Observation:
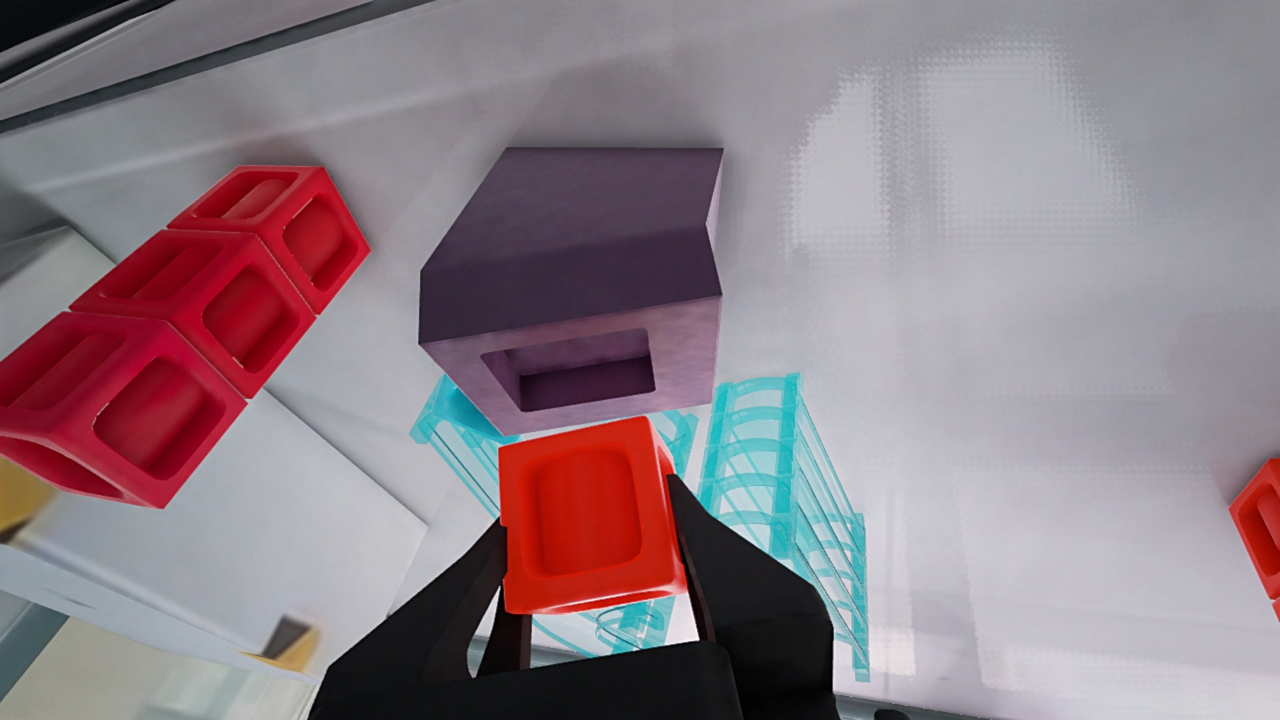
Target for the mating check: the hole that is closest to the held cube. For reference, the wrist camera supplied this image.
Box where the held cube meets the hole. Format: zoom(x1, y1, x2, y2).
zoom(330, 220, 770, 660)
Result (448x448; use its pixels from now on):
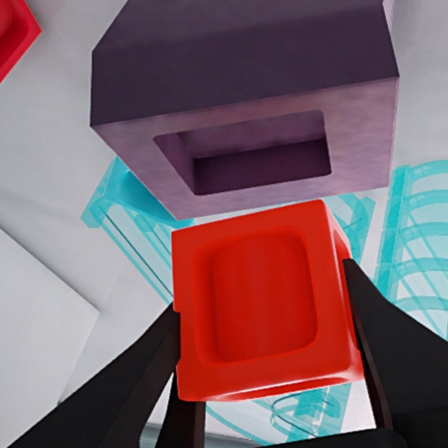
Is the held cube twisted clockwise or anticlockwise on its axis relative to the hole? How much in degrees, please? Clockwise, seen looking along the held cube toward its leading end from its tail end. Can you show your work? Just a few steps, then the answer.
Across its leading end, its midline runs from [198, 248] to [337, 218]
Matched to the hole, that would run from [195, 245] to [338, 221]
So it's rolled about 7° anticlockwise
Final answer: Anticlockwise, 7 deg
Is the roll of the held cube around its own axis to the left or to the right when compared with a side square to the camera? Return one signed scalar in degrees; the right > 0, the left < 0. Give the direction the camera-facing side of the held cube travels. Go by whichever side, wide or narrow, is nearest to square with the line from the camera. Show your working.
Across its leading end, its midline runs from [198, 248] to [337, 218]
Square to the camera, that would run from [193, 243] to [337, 223]
So it's rolled about 14° to the left
Final answer: -14
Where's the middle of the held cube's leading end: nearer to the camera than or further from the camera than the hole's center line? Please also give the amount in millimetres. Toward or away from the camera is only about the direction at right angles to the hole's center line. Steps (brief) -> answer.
Leading end at [266, 233], hole at [251, 157]
Gap along the axis ≈ 24.7 mm
Pushed straight in, it lands at [258, 160]
Its miss has a component of 3.1 px further from the camera
Scale that way ≈ 1.32 px/mm
Offset = 3.1 / 1.32 = 2.3 mm
Final answer: Further, 2.3 mm
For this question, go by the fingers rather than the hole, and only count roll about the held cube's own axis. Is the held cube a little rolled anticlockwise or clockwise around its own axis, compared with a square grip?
Anticlockwise
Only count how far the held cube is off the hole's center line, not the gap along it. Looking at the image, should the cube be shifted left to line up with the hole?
Yes
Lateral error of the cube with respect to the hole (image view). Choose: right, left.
Right
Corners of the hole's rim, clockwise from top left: [150, 136], [322, 108], [332, 174], [195, 196]
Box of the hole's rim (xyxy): [150, 108, 332, 196]
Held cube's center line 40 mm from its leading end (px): [283, 372]
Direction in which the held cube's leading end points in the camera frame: [-0.15, -0.89, 0.43]
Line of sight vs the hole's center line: 65 deg
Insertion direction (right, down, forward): [-0.14, -0.89, 0.43]
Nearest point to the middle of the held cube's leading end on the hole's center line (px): [259, 232]
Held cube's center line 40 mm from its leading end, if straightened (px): [281, 372]
